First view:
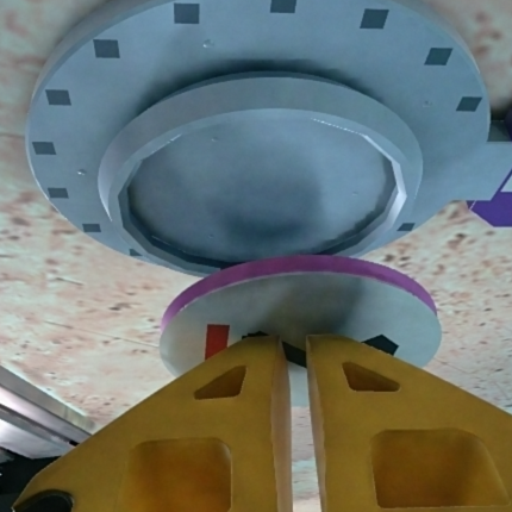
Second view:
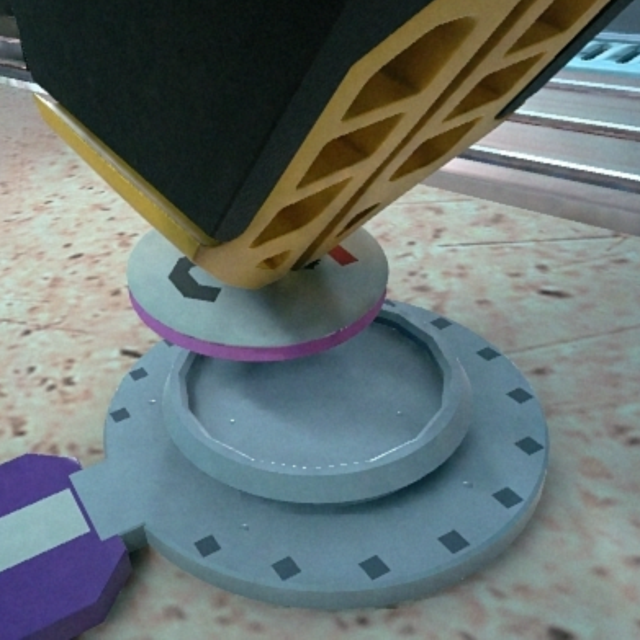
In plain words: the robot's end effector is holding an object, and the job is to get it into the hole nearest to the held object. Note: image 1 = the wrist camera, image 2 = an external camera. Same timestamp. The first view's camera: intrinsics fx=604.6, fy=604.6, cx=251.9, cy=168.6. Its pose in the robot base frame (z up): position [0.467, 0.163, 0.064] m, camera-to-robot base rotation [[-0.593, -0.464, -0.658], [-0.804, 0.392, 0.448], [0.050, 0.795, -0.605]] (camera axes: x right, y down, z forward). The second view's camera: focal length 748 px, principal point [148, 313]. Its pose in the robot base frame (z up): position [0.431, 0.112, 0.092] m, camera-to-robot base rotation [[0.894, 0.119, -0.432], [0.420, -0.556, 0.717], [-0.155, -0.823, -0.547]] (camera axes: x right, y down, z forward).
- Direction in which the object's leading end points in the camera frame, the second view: [0.08, 0.79, 0.61]
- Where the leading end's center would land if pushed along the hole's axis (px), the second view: [261, 360]
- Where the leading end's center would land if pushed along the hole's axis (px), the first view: [288, 235]
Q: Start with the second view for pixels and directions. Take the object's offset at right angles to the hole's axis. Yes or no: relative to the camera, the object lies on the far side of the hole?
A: Yes
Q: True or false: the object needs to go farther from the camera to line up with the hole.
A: False
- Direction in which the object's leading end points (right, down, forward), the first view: [-0.02, -0.73, 0.68]
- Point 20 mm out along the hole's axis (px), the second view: [305, 267]
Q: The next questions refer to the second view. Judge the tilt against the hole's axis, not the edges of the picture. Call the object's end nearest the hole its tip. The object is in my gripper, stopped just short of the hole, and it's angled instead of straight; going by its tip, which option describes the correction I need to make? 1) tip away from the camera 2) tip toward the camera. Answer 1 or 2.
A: 2
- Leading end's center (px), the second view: [254, 279]
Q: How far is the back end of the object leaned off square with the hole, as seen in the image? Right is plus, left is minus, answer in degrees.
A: 4.7°
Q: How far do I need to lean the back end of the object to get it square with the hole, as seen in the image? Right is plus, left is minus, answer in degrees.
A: -4.7°
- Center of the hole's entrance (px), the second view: [310, 371]
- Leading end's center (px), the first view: [297, 331]
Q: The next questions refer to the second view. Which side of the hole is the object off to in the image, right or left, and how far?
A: Left, 7.8 mm
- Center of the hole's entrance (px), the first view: [262, 211]
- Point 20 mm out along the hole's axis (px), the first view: [271, 337]
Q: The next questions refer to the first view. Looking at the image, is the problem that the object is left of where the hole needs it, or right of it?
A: It's right of it.
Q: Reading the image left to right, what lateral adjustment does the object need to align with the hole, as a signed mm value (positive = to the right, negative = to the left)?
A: -3.7 mm
